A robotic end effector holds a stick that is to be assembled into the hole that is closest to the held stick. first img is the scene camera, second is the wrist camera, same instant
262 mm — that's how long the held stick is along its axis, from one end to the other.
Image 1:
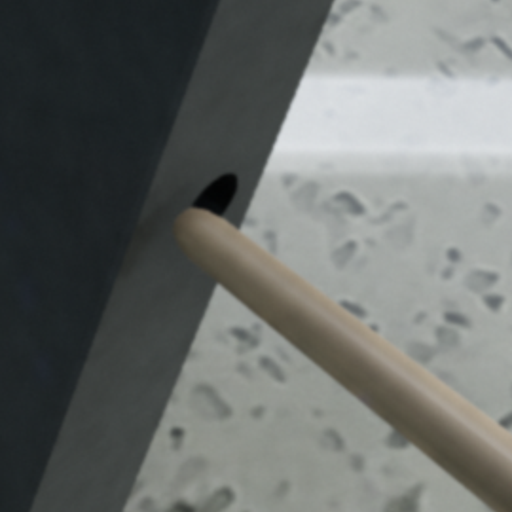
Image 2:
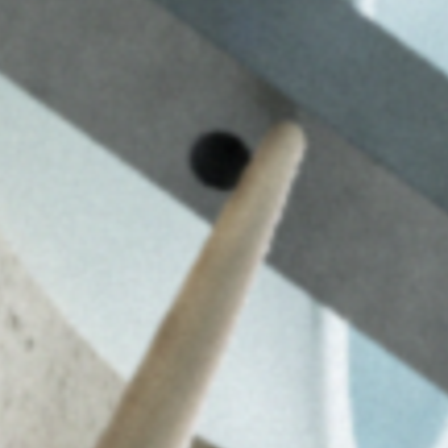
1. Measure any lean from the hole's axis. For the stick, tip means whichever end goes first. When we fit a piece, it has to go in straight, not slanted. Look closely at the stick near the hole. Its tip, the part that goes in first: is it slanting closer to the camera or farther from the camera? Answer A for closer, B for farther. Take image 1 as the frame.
B

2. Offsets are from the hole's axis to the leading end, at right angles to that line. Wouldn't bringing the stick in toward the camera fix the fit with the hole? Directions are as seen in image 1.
No
